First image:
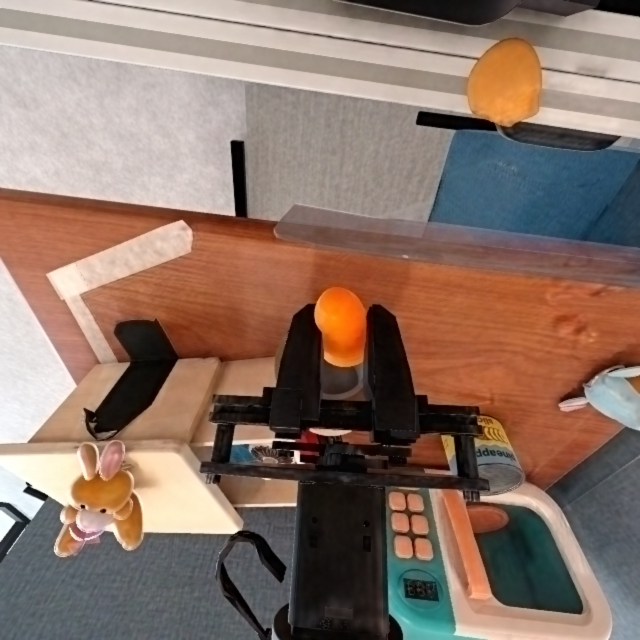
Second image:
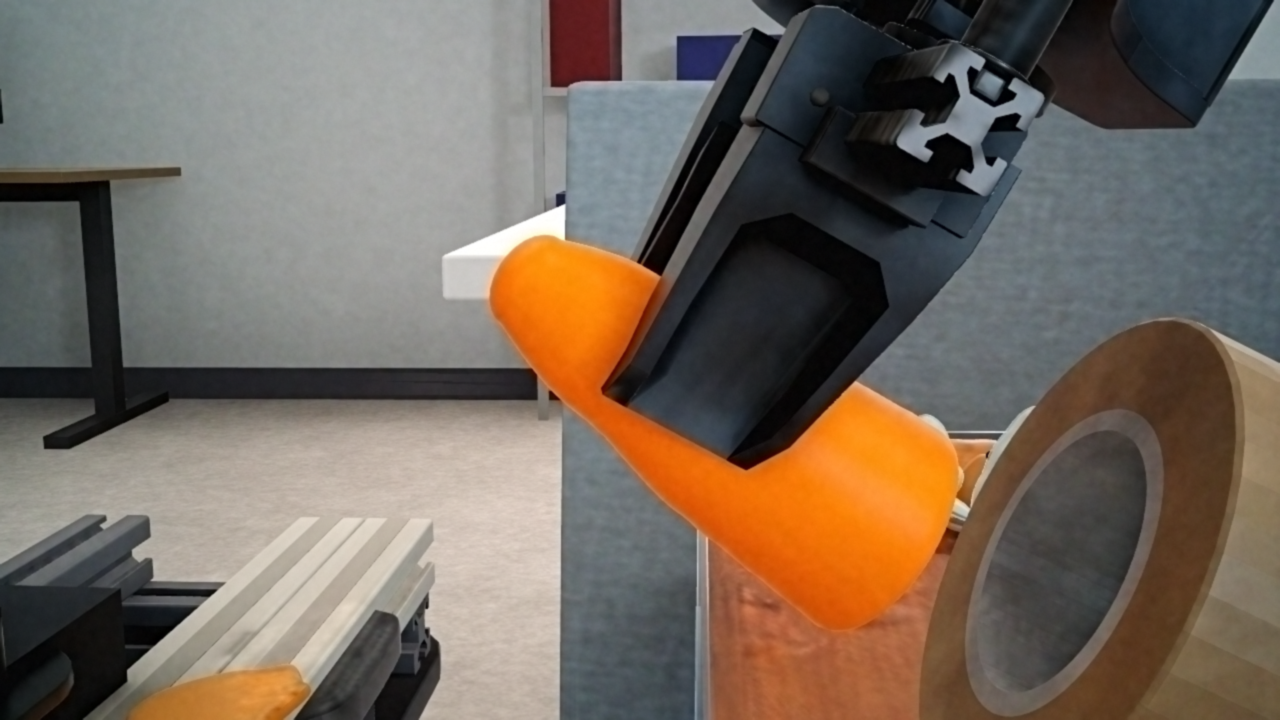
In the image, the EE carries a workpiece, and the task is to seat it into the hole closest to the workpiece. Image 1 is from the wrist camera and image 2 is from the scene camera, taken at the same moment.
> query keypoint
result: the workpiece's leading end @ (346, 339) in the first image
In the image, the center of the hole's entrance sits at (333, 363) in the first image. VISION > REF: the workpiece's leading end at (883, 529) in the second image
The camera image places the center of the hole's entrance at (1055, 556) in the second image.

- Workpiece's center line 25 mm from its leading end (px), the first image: (341, 325)
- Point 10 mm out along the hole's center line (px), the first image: (334, 357)
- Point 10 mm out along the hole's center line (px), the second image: (987, 524)
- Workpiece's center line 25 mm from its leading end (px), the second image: (734, 436)
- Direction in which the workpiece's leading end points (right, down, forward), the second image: [0.82, 0.51, 0.26]
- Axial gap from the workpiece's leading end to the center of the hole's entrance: 20 mm
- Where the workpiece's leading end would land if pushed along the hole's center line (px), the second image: (1015, 591)
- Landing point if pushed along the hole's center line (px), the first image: (343, 352)

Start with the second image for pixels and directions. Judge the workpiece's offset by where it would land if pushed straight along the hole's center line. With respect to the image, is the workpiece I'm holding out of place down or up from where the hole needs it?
down

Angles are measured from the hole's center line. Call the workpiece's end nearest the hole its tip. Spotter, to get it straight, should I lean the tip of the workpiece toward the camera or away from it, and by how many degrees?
Toward the camera, 10°

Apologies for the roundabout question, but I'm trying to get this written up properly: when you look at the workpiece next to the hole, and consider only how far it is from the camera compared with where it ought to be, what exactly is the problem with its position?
It's too far from the camera

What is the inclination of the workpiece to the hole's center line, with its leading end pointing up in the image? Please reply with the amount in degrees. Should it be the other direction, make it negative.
-6

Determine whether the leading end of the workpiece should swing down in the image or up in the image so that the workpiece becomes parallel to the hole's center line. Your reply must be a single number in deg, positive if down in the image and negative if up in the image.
-6

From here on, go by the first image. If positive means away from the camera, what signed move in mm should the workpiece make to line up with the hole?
-8 mm

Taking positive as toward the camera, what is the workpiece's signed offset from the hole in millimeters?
-8 mm

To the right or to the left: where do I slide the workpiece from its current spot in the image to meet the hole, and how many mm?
To the left, 5 mm

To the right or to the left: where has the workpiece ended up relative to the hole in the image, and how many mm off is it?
To the right, 5 mm
